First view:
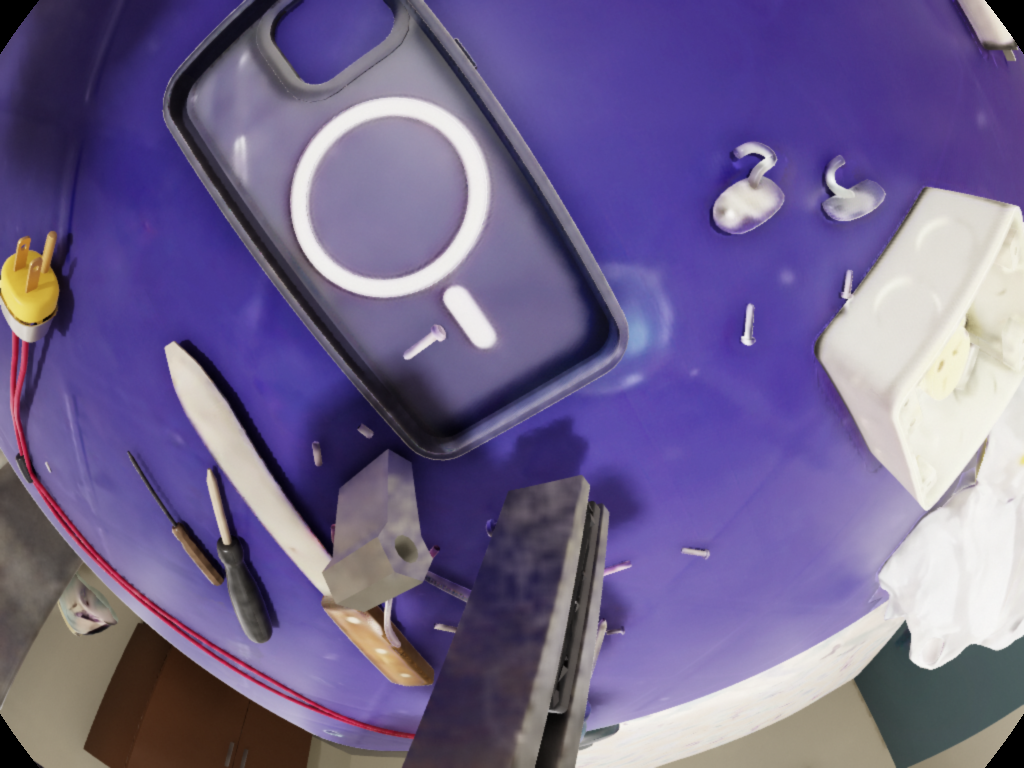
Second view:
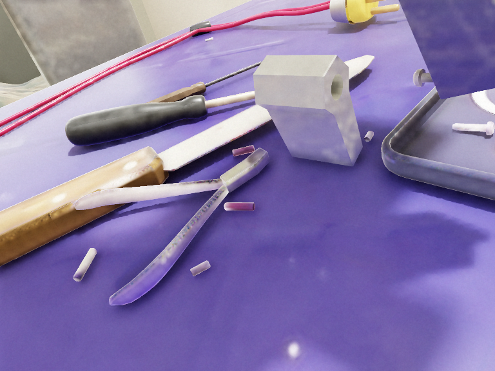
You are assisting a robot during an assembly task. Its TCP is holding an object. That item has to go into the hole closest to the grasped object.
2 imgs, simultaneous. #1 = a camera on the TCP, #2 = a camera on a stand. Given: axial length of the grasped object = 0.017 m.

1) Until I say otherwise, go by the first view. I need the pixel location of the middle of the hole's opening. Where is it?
[406, 548]
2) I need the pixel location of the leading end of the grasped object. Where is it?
[489, 530]
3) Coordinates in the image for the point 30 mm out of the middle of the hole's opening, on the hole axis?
[483, 501]
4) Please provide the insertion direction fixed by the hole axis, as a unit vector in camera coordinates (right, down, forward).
[-0.77, 0.59, 0.25]
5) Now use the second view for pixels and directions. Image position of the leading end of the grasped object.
[415, 78]
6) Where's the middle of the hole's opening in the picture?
[337, 87]
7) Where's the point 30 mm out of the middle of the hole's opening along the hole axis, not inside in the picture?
[426, 91]
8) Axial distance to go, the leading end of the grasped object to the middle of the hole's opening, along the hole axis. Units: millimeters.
28 mm
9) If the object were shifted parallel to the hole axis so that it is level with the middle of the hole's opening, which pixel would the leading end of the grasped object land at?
[329, 75]
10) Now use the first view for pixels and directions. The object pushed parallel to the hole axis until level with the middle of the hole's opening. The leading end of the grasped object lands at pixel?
[415, 572]
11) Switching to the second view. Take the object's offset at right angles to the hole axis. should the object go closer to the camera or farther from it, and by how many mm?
farther from the camera, 7 mm
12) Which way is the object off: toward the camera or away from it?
Toward the camera, 7 mm.
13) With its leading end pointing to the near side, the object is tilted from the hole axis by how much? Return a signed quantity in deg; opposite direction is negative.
-9.4
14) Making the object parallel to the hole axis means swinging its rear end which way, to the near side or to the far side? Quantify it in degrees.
Far side, 9.4 degrees
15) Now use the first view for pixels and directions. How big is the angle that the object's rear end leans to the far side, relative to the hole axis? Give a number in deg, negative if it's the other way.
-1.4
